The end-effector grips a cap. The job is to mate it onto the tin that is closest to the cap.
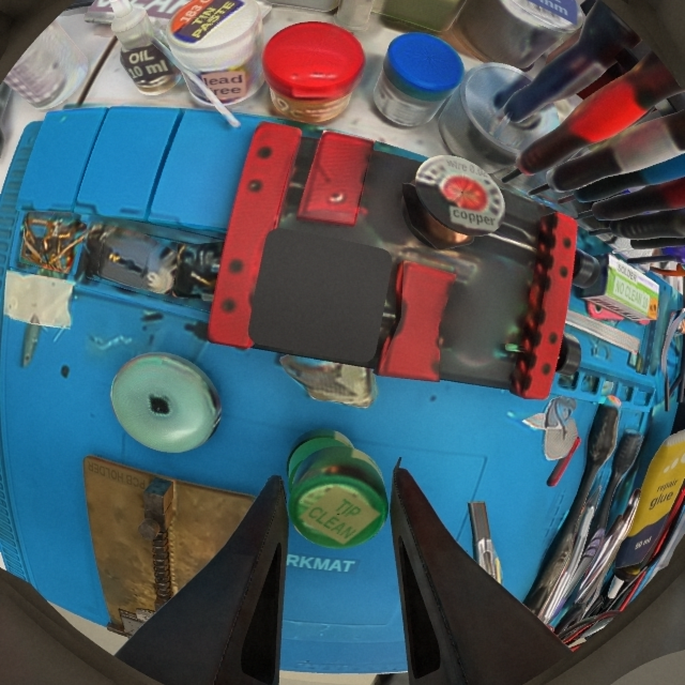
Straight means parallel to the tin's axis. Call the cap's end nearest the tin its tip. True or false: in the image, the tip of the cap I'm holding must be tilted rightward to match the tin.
False

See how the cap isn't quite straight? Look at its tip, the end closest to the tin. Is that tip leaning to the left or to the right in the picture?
Right

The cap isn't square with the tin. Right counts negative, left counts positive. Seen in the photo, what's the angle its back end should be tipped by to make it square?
-6.7°

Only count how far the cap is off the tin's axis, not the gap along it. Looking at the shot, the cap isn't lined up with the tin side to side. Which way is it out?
Right

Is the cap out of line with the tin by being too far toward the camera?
Yes

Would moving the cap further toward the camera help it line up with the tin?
No
